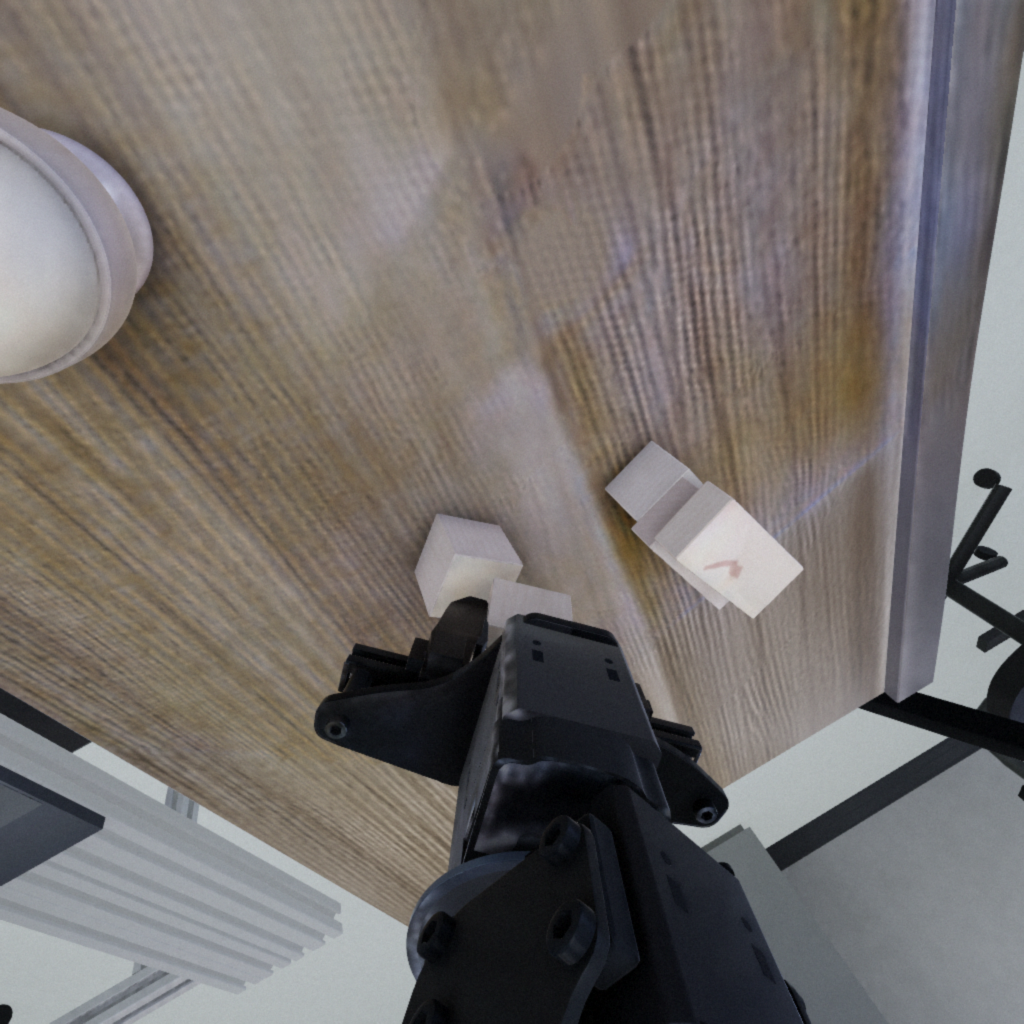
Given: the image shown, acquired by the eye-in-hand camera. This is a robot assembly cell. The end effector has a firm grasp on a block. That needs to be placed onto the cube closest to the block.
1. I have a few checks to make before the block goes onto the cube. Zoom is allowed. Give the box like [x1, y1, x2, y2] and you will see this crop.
[390, 440, 650, 700]
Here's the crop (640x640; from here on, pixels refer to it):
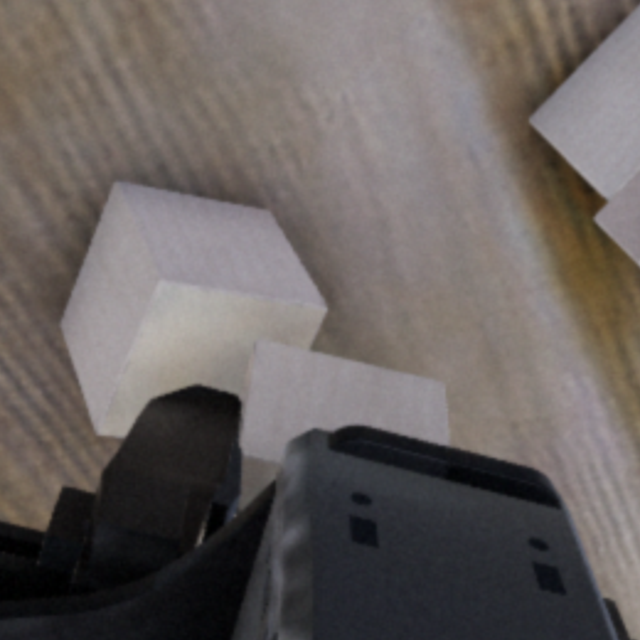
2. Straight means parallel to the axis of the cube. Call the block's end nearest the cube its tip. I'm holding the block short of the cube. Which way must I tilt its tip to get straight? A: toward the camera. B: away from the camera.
A
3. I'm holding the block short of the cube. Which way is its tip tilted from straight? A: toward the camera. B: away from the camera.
B
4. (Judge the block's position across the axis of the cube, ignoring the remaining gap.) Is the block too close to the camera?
No.
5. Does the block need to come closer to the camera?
Yes.
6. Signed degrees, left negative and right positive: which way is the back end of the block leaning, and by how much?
-19°
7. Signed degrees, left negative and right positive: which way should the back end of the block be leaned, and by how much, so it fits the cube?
+19°
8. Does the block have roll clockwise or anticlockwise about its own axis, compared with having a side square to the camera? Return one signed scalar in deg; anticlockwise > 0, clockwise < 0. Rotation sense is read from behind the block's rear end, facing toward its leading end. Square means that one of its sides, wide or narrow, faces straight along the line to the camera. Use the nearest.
-11
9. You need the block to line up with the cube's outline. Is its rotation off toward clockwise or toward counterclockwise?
It's off toward counterclockwise.
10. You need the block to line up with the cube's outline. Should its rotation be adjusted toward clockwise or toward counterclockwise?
It should be adjusted toward clockwise.
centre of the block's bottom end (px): (327, 434)
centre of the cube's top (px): (213, 372)
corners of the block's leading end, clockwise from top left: (256, 334), (446, 379), (394, 527), (215, 485)
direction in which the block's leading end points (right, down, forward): [0.06, -0.44, 0.90]
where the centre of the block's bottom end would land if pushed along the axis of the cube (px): (296, 374)
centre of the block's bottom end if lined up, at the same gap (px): (241, 433)
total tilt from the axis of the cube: 23°
